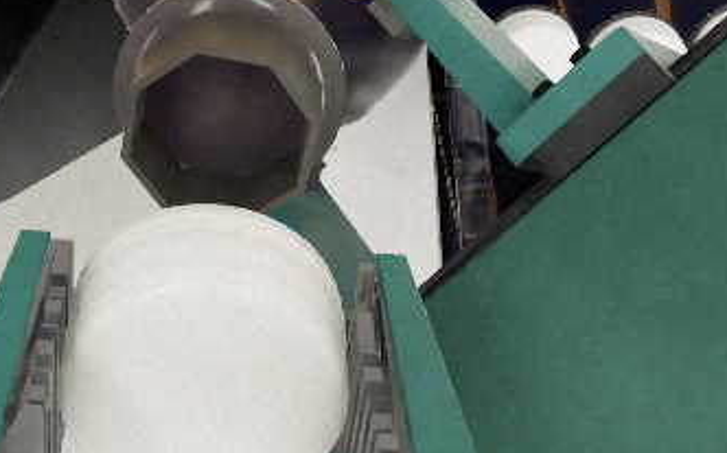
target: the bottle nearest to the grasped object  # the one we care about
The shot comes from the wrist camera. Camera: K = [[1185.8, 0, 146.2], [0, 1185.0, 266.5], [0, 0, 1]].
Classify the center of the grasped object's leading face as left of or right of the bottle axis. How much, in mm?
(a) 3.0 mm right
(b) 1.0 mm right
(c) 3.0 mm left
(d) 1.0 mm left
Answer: a
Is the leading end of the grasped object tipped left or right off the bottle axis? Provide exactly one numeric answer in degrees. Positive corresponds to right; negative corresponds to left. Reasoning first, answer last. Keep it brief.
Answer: Leading end at [206, 318]
10 mm back along its center line: [203, 362]
If it were straight, that would be at [199, 361]
The difference has a component of 4.9 px right
At about 7.7 px/mm, that's 4.9 / 7.7 = 0.6 mm
Its back end leans asin(0.6 / 10) = 3° that way, so its leading end points left
So: -3
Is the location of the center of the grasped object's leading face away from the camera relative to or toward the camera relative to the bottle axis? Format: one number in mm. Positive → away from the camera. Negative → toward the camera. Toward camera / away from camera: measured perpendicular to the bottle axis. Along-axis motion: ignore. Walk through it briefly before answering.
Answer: Leading end at [206, 318], bottle at [217, 140]
Gap along the axis ≈ 31.1 mm
Pushed straight on, it lands at [224, 209]
Its miss has a component of 65.9 px away from the camera
Scale that way ≈ 5.67 px/mm
Offset = 65.9 / 5.67 = 11.6 mm
So: 11.6
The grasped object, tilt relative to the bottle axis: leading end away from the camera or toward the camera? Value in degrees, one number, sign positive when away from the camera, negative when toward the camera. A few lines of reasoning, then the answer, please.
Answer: If it were straight, the grasped object would be seen about 35° from end-on
It's seen about 35° from end-on
Its back end leans 35 - 35 = 0°
So: 0
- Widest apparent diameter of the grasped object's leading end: 269 px
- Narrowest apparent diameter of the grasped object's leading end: 219 px
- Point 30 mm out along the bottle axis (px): [197, 239]
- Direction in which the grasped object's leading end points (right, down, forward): [0.07, -0.54, 0.84]
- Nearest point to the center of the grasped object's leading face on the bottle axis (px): [197, 243]
